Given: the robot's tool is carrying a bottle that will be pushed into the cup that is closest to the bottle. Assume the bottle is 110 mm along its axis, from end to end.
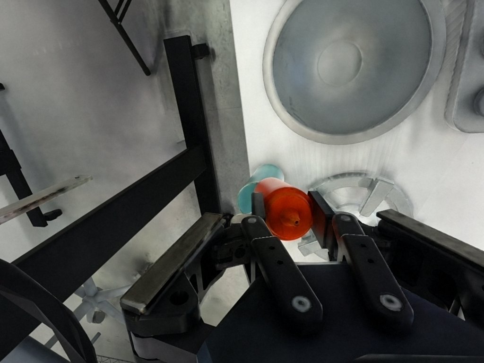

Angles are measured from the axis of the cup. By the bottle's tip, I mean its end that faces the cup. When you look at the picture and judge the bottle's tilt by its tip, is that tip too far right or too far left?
The tip is too far left.

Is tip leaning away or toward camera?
away

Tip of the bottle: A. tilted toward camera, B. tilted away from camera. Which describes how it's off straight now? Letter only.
B

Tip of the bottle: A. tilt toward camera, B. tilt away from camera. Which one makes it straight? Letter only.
A

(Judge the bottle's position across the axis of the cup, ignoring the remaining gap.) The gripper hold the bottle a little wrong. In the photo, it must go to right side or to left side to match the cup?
Left side

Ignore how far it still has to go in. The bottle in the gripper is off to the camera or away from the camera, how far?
To the camera, 19.3 mm.
